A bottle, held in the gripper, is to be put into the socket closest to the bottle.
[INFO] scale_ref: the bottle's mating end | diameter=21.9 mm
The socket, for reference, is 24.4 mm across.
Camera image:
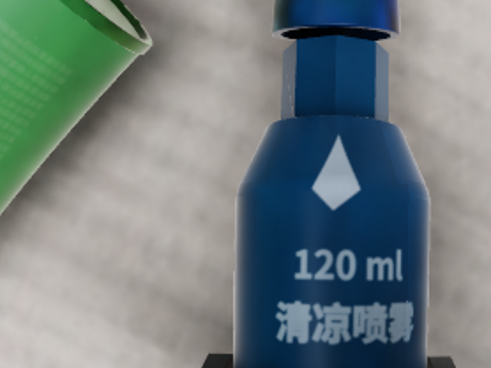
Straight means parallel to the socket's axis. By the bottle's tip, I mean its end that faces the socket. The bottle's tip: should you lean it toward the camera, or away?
toward

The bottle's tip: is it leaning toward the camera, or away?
away
